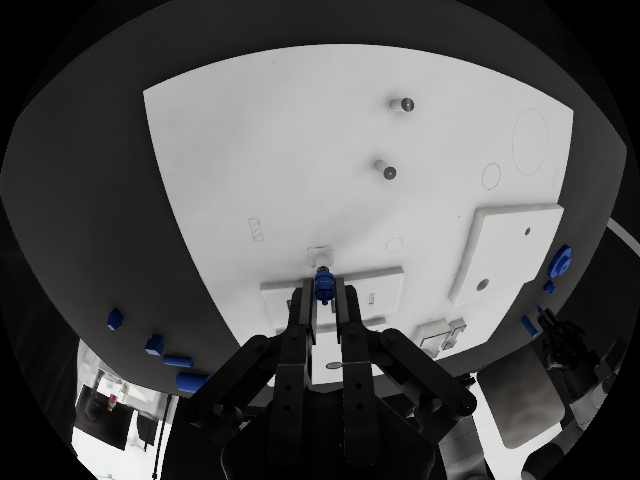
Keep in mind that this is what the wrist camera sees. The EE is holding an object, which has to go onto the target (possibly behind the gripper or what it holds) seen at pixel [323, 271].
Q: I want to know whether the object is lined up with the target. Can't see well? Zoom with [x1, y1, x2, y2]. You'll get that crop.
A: [280, 220, 380, 320]
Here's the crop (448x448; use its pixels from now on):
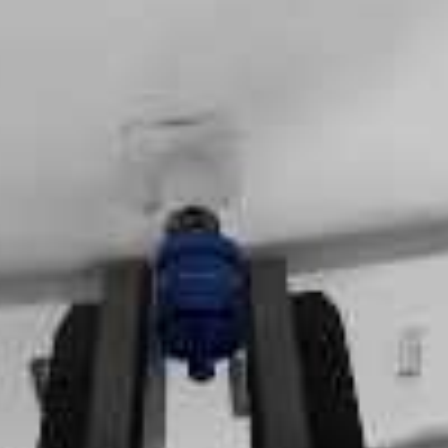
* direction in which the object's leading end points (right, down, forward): [0.00, -0.59, 0.81]
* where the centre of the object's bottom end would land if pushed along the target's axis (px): (196, 254)
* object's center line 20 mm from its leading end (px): (199, 363)
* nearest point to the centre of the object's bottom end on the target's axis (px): (193, 237)

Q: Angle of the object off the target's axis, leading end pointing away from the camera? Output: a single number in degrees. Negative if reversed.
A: -3

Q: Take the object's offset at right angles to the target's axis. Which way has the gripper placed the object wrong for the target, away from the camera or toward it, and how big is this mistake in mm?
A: Away from the camera, 5.0 mm.

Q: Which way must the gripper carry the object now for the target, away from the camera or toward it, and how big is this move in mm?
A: Toward the camera, 5.0 mm.
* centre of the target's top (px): (192, 230)
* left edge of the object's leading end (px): (150, 265)

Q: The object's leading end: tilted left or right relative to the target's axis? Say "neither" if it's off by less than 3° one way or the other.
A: right

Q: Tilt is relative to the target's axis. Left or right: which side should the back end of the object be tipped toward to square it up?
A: Right
